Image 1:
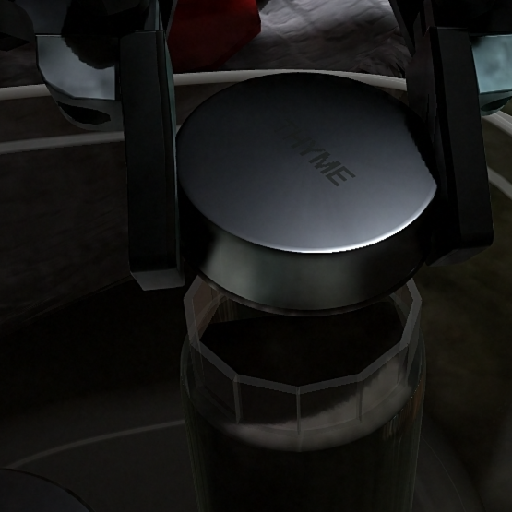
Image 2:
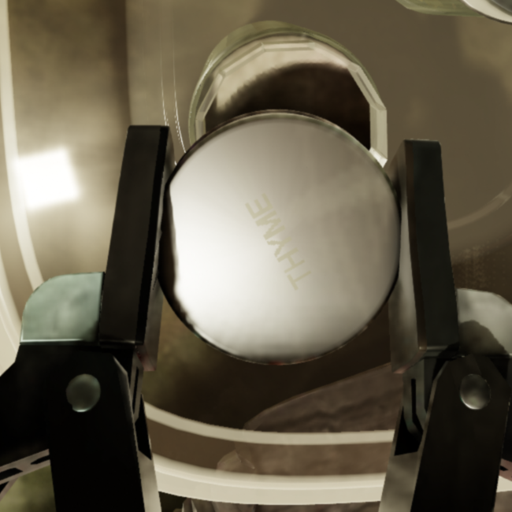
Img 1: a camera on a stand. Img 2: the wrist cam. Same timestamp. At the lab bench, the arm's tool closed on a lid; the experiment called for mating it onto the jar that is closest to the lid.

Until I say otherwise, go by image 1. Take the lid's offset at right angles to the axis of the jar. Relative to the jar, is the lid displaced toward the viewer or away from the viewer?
Away from the viewer

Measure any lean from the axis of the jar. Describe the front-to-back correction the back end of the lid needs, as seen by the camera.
Leaning away from the camera

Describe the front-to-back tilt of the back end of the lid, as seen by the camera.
Leaning toward the camera

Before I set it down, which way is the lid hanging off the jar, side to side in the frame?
Right

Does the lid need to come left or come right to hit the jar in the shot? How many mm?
Left, 0.7 mm

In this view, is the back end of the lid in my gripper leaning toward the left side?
No

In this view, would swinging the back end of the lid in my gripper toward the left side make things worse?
No
